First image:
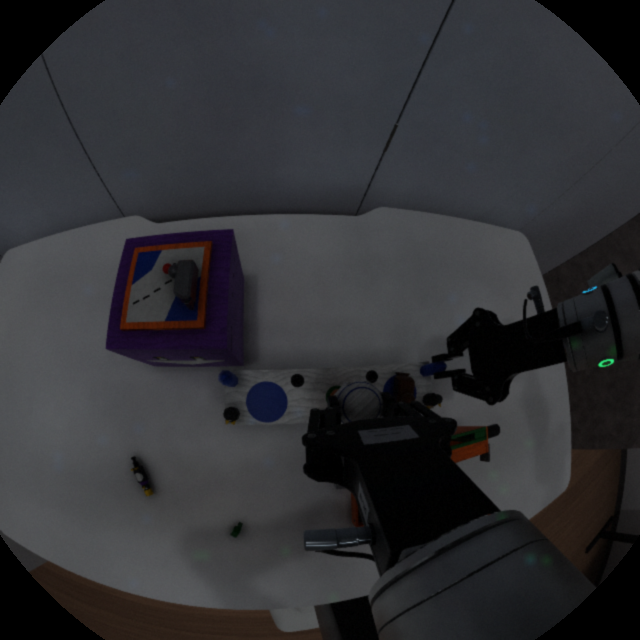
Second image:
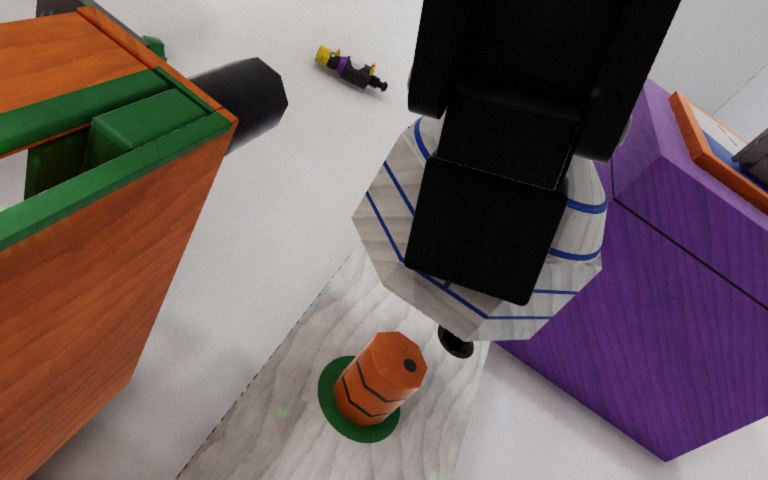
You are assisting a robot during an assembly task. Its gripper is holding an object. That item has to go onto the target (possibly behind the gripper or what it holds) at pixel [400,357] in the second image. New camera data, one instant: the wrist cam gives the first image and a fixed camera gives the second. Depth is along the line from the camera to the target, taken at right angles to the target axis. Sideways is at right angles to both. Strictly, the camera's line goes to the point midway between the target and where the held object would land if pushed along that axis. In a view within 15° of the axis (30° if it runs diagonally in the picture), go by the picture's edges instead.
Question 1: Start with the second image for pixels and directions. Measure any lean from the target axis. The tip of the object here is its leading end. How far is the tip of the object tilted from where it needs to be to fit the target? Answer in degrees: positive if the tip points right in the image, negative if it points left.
+3°
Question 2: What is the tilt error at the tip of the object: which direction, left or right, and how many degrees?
Right, 3°
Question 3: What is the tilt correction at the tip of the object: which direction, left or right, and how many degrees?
Left, 3°
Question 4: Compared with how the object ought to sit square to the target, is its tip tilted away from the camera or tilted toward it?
Toward it
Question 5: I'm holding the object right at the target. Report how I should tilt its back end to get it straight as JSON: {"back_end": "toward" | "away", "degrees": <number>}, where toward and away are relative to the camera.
{"back_end": "toward", "degrees": 4}
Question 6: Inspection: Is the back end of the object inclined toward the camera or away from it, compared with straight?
The back end is inclined 4° away from the camera.
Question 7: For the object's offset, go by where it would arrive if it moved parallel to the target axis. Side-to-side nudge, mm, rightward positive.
6.7 mm
